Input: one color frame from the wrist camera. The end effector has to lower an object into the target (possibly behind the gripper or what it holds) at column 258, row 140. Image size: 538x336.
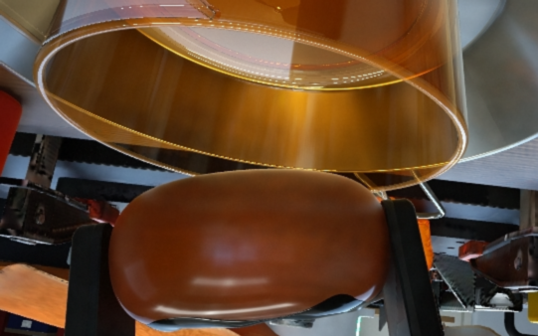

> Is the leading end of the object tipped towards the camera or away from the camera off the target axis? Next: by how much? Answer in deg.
0 degrees
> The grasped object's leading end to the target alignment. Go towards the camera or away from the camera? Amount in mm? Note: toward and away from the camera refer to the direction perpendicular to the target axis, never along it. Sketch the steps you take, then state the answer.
Leading end at (257, 191), target at (258, 140)
Gap along the axis ≈ 8.8 mm
Pushed straight in, it lands at (262, 154)
Its miss has a component of 13.2 px away from the camera
Scale that way ≈ 1.44 px/mm
Offset = 13.2 / 1.44 = 9.2 mm
Answer: 9.2 mm towards
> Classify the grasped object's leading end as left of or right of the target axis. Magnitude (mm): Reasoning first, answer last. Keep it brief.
Leading end at (257, 191), target at (258, 140)
Gap along the axis ≈ 8.8 mm
Pushed straight in, it lands at (262, 154)
Its miss has a component of 5.8 px right
Scale that way ≈ 4.54 px/mm
Offset = 5.8 / 4.54 = 1.3 mm
Answer: 1.3 mm right
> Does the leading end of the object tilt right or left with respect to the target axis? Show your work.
Leading end at (257, 191)
20 mm back along its center line: (260, 280)
If it were straight, that would be at (244, 279)
The difference has a component of 16.4 px right
At about 4.61 px/mm, that's 16.4 / 4.61 = 3.6 mm
Its tail end leans asin(3.6 / 20) = 10° that way, so its leading end points left
Answer: Left
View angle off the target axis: 71 degrees
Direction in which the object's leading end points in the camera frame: [-0.06, -0.98, 0.21]
